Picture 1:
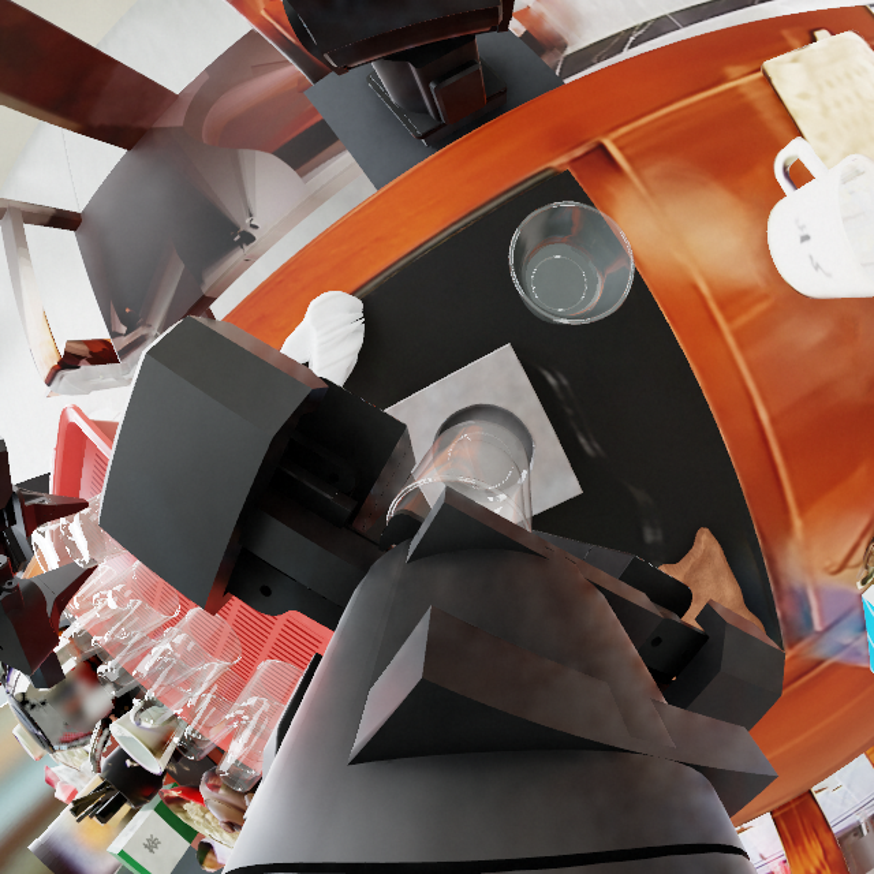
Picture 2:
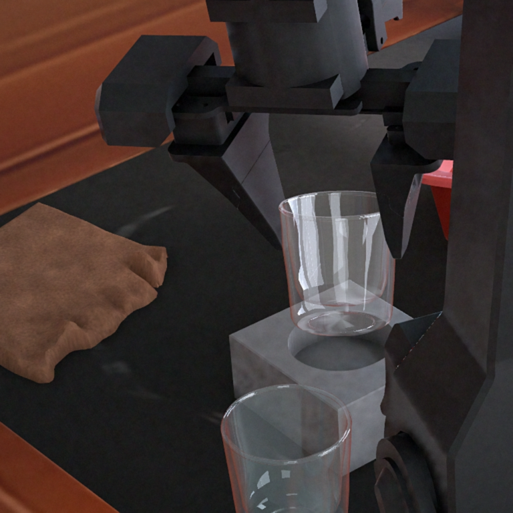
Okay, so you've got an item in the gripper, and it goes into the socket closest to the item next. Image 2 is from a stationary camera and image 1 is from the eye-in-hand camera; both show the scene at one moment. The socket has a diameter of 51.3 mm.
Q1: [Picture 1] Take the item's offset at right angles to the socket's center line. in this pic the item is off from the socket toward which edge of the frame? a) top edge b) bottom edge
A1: b
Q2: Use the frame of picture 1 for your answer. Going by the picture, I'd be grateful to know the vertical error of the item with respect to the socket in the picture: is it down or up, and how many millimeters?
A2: Down, 1 mm
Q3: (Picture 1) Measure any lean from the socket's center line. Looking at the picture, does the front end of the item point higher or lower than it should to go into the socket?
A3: higher
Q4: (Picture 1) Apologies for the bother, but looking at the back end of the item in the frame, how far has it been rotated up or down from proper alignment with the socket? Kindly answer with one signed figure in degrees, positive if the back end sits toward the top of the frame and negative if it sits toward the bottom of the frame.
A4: -15.9°
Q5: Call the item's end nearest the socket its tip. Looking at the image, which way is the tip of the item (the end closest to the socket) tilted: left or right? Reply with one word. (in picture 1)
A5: right
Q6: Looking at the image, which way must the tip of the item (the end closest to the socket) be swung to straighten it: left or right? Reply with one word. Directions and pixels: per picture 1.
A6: left
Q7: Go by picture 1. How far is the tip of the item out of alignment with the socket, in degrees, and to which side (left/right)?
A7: 3.6 degrees, right
